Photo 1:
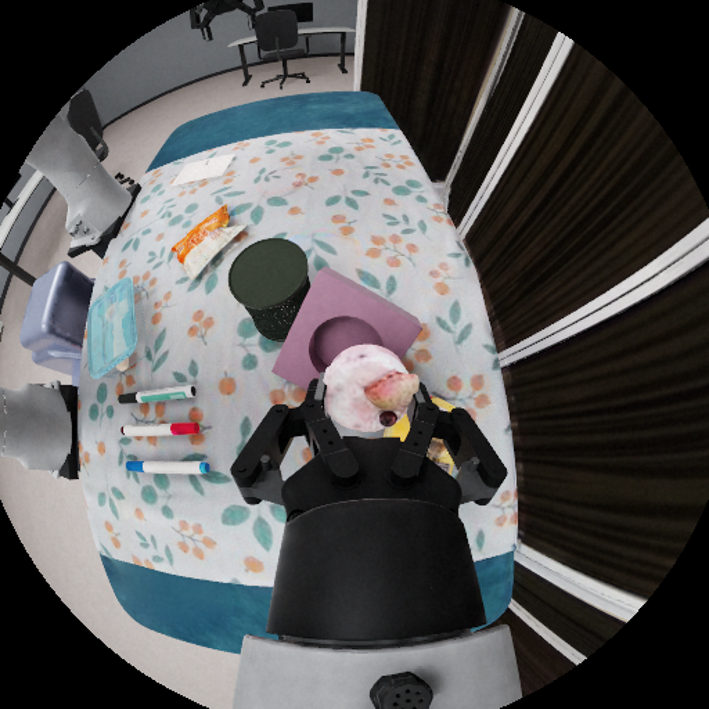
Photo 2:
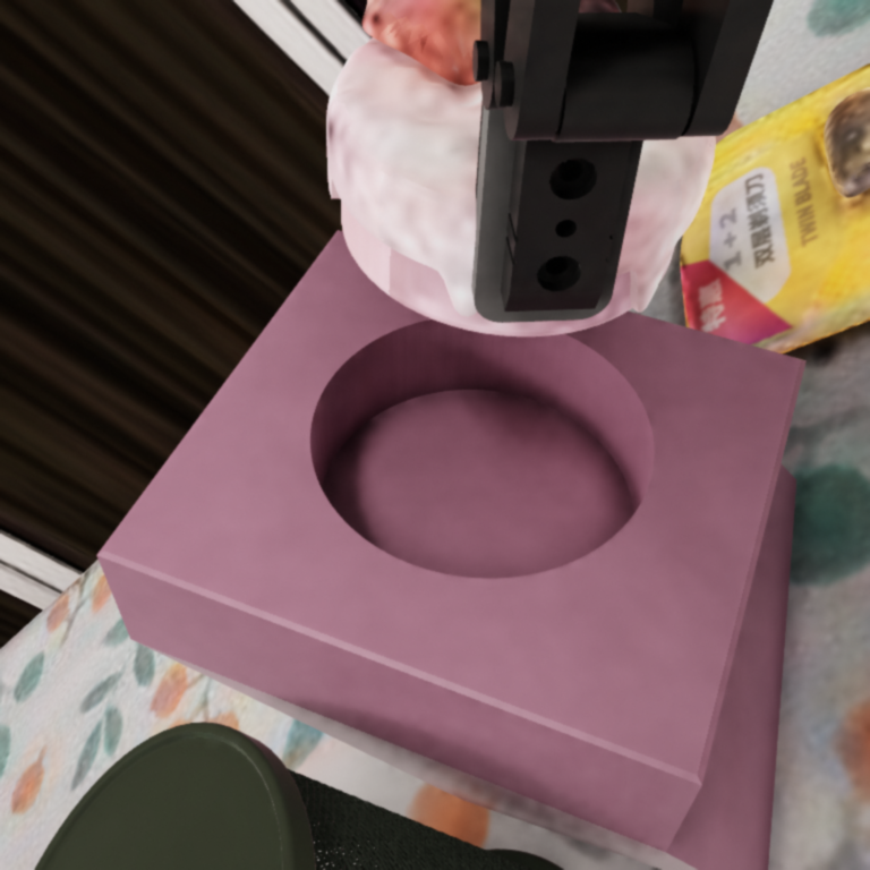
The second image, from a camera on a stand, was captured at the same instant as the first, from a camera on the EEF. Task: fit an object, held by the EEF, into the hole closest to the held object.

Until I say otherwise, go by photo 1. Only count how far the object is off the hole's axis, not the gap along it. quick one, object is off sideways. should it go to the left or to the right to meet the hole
to the left

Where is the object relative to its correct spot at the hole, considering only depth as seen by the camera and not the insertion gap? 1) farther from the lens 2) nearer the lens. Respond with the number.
1

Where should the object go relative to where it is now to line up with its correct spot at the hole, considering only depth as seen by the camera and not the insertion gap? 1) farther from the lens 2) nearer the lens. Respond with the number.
2

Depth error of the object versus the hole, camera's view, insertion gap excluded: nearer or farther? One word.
farther

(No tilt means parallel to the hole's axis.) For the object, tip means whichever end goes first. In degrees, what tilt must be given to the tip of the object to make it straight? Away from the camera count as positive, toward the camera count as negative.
+2°

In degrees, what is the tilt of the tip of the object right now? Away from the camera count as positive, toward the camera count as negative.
-2°
